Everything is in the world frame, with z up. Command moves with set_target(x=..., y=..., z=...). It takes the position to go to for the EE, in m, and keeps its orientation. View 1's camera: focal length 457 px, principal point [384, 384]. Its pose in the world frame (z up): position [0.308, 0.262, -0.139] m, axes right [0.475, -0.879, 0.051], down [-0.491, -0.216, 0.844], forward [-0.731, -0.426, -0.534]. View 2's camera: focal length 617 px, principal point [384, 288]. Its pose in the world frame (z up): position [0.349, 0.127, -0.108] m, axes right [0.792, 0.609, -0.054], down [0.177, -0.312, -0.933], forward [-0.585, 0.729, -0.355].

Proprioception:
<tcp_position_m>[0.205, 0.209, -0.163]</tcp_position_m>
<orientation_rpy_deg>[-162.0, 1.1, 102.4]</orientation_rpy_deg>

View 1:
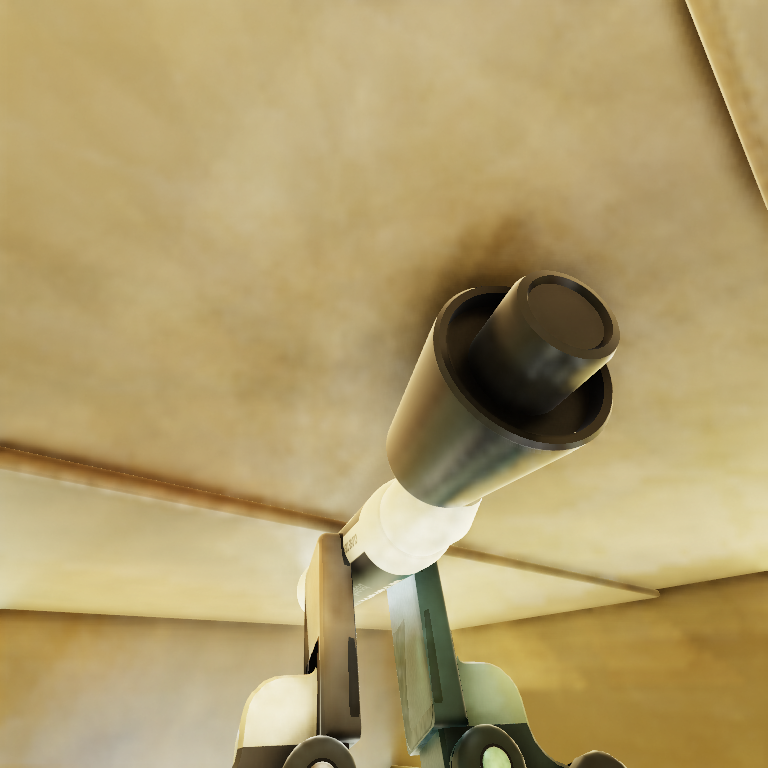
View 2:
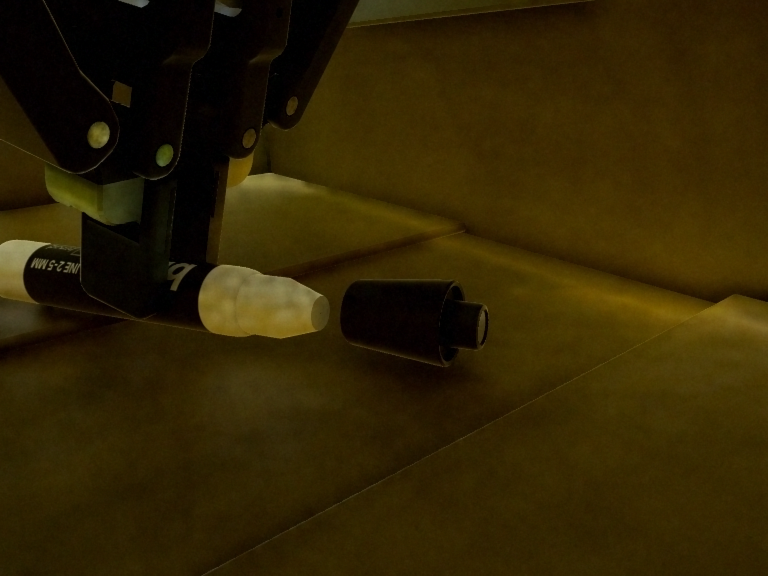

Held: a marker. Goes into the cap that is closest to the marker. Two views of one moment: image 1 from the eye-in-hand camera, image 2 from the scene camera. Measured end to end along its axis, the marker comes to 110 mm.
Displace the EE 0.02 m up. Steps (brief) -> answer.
Now at [0.205, 0.209, -0.163]
Move by [0.000, 0.000, 0.020]
x: 0.205 + 0.000 = 0.205
y: 0.209 + 0.000 = 0.209
z: -0.163 + 0.020 = -0.143
=> set_target(x=0.205, y=0.209, z=-0.143)
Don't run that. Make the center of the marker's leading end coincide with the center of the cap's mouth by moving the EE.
set_target(x=0.210, y=0.216, z=-0.164)
